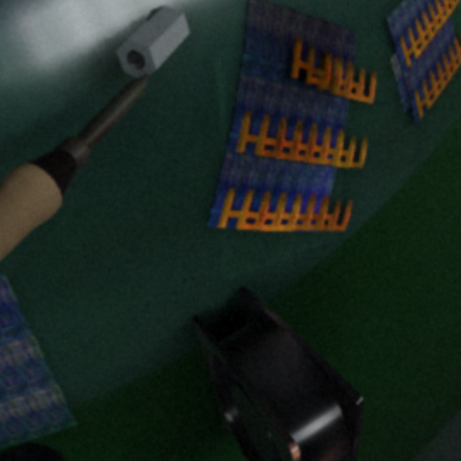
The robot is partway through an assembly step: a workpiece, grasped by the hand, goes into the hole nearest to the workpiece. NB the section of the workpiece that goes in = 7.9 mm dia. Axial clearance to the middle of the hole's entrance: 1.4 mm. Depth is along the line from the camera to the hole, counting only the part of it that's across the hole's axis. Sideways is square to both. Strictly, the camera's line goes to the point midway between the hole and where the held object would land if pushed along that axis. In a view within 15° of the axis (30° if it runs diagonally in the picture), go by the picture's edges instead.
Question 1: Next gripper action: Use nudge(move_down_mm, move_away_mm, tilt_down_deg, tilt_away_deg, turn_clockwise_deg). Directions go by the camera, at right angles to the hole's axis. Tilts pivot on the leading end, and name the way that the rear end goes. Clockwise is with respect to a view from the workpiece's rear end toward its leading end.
nudge(-8.5, 0.4, -1, 3, 0)
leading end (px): [148, 75]
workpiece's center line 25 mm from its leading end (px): [120, 104]
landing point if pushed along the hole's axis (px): [149, 73]
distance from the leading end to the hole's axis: 8.5 mm
